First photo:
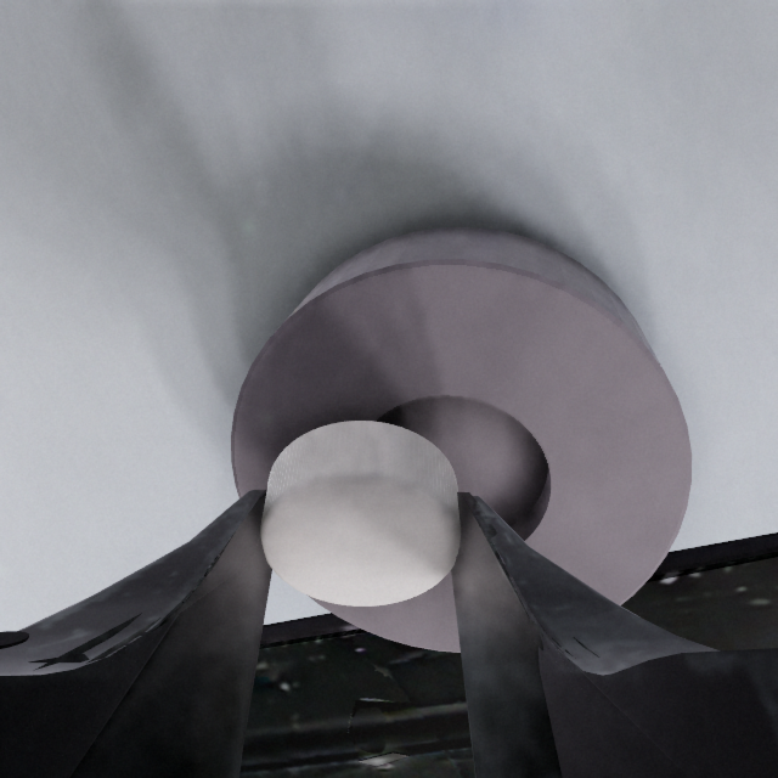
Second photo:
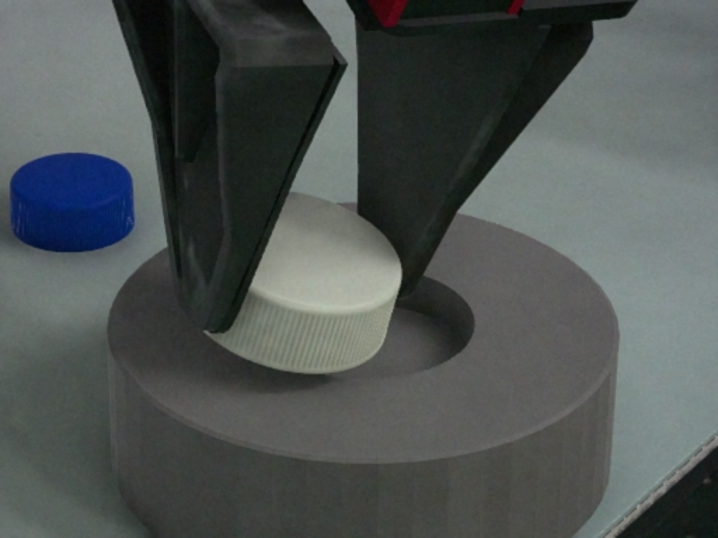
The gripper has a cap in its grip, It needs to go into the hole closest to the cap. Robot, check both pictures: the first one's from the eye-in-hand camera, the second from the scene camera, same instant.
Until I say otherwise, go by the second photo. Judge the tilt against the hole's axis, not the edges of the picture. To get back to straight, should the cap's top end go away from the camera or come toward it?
Away
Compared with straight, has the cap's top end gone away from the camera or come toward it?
Toward
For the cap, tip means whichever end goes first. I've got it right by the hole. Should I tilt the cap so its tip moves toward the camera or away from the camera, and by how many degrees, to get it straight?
Tip toward the camera, 5°
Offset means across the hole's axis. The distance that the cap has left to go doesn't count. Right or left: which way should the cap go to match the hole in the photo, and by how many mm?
Right, 16.5 mm
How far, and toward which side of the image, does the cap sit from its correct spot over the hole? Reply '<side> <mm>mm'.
left 16.5mm
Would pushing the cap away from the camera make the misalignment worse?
No
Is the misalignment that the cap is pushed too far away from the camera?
No
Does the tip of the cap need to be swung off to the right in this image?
Yes.
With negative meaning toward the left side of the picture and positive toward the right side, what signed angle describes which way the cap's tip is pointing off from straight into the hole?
-14°
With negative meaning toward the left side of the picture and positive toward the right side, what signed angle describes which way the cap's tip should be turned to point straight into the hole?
+14°
